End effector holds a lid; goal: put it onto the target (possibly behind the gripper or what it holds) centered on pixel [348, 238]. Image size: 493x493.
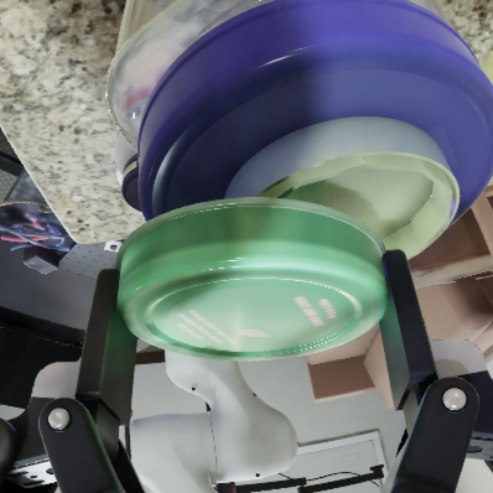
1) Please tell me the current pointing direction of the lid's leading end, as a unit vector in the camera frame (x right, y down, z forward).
[-0.07, -0.78, 0.62]
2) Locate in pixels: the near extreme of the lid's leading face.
(218, 197)
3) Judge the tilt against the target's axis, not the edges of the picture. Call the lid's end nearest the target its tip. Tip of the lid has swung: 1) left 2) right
2
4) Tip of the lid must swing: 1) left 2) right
1
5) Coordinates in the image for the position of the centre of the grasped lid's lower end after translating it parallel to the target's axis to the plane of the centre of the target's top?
(249, 256)
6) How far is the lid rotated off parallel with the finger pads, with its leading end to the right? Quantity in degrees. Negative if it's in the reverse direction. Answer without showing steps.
0
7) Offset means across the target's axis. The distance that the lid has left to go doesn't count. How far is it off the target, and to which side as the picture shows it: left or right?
28.1 mm to the left
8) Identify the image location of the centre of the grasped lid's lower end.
(251, 275)
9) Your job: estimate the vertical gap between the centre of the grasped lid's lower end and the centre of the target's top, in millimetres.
5.8 mm
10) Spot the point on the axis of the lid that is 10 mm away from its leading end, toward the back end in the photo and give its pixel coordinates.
(253, 309)
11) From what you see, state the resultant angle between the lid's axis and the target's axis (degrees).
6 deg
